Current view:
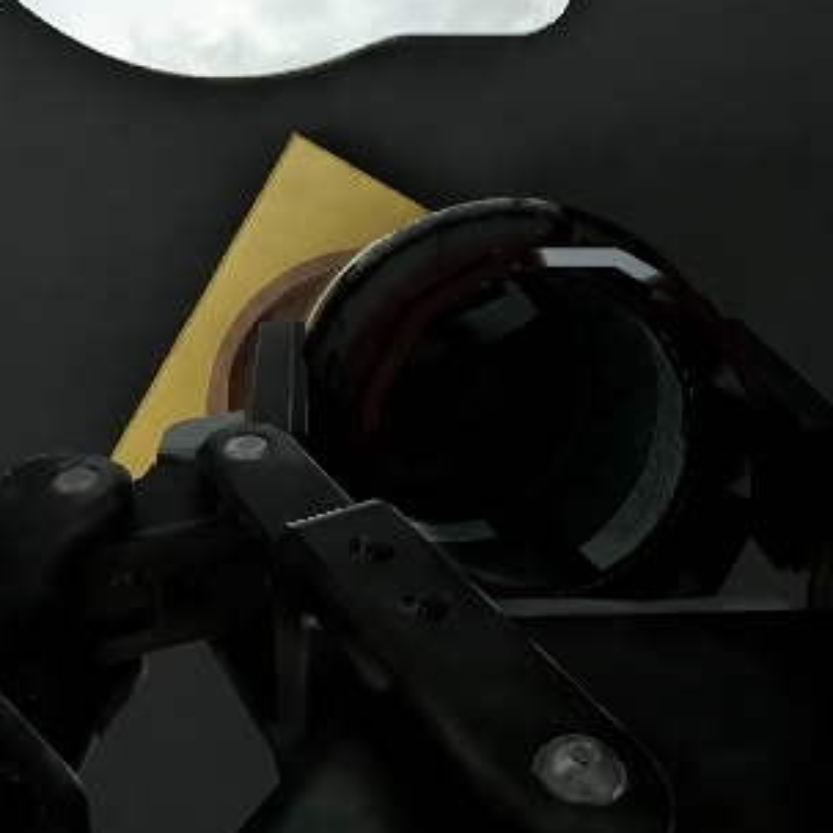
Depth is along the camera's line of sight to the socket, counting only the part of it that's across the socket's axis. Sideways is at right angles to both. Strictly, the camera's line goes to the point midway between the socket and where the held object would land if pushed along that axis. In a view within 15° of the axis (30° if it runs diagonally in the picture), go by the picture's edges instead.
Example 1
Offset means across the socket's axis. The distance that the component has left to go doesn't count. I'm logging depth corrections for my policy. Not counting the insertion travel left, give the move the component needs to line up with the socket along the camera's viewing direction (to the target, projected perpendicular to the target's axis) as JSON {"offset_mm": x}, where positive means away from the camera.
{"offset_mm": 3.6}
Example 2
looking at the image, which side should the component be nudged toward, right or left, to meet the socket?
left
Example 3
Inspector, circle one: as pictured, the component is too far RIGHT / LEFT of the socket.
Right
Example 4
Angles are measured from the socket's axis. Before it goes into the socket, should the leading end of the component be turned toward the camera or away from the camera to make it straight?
toward
